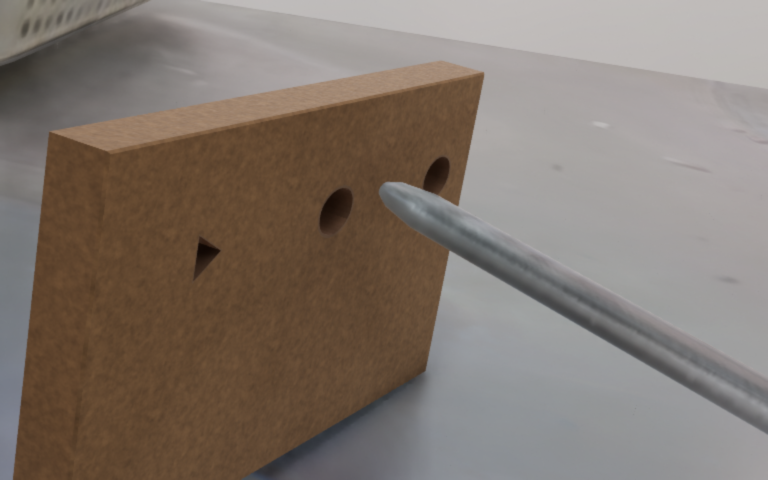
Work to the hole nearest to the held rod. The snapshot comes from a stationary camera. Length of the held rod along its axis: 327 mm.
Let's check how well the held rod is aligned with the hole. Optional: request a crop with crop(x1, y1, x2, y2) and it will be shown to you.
crop(280, 40, 560, 320)
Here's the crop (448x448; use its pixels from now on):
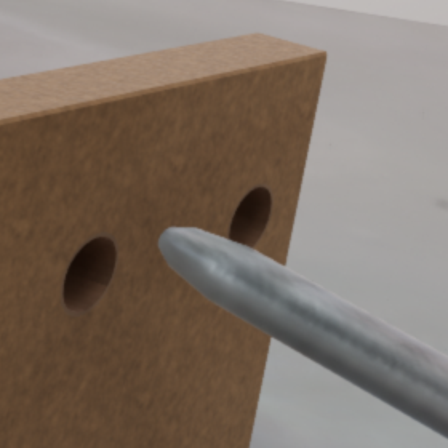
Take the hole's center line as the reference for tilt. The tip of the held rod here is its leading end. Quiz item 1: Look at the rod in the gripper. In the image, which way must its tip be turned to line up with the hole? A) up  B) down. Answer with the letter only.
B
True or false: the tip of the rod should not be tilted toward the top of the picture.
True
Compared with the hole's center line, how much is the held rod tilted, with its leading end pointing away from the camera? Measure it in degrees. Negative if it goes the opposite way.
+1
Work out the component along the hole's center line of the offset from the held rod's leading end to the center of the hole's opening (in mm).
12
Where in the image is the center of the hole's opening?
(89, 274)
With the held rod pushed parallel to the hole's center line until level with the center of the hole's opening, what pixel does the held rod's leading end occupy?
(108, 218)
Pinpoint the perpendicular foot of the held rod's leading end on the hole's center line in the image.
(148, 294)
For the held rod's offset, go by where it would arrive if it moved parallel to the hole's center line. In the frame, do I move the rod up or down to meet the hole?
down
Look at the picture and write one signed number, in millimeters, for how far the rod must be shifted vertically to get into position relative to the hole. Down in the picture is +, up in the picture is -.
+10 mm
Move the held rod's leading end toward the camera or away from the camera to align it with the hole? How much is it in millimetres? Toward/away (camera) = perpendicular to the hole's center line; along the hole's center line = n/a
0 mm
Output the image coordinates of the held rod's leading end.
(166, 237)
